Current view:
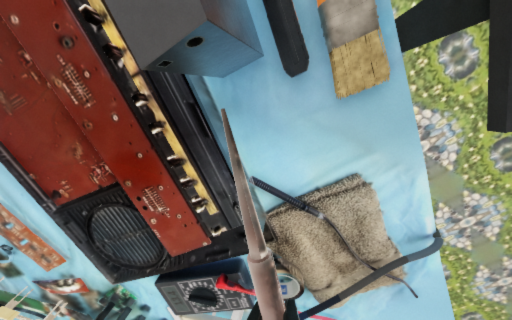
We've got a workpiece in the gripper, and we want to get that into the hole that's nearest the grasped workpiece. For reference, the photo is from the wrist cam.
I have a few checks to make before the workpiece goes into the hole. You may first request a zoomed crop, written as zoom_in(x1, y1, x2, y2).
zoom_in(130, 0, 320, 190)
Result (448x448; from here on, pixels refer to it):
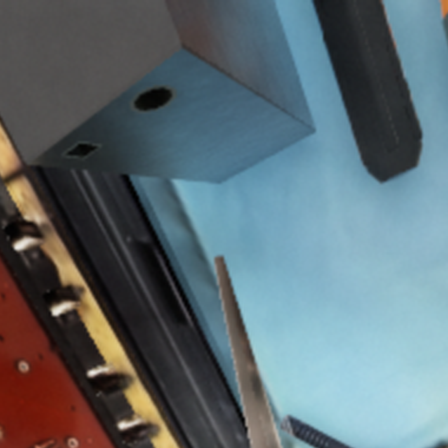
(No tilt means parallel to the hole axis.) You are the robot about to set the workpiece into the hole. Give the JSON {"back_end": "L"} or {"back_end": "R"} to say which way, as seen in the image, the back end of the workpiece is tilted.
{"back_end": "L"}
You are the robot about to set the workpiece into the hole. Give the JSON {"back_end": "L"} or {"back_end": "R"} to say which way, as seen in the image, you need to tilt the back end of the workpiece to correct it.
{"back_end": "R"}
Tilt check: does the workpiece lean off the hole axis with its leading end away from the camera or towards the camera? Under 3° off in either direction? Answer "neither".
away
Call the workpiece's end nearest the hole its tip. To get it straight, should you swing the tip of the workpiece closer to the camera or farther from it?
closer
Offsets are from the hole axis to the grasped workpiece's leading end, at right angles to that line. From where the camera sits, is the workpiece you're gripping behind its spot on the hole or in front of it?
In front
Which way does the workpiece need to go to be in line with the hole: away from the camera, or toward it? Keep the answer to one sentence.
It needs to go away from the camera.
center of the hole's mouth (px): x=153, y=99
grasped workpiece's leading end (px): x=218, y=257
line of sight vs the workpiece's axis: 76°
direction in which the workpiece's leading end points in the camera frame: [-0.23, -0.97, -0.08]
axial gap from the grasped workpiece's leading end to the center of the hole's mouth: 28.2 mm
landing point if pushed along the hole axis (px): x=150, y=95
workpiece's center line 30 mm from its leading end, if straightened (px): x=276, y=395
